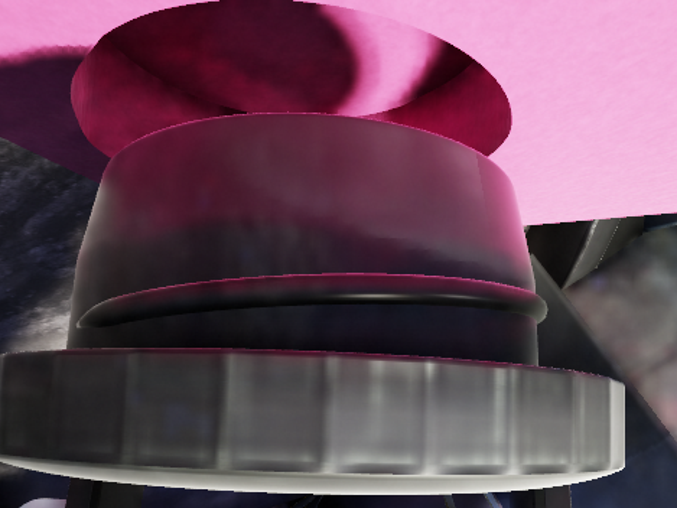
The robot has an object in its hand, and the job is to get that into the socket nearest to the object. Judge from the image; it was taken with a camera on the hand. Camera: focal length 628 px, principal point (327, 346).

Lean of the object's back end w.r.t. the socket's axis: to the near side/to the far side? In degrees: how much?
1 degree to the near side

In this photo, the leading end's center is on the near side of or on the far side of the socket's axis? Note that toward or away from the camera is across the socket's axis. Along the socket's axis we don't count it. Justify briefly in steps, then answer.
Leading end at (310, 205), socket at (290, 139)
Gap along the axis ≈ 13.6 mm
Pushed straight in, it lands at (314, 126)
Its miss has a component of 14.8 px to the near side
Scale that way ≈ 2.61 px/mm
Offset = 14.8 / 2.61 = 5.7 mm
Final answer: Near side
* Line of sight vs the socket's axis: 66 degrees
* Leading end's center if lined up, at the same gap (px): (286, 215)
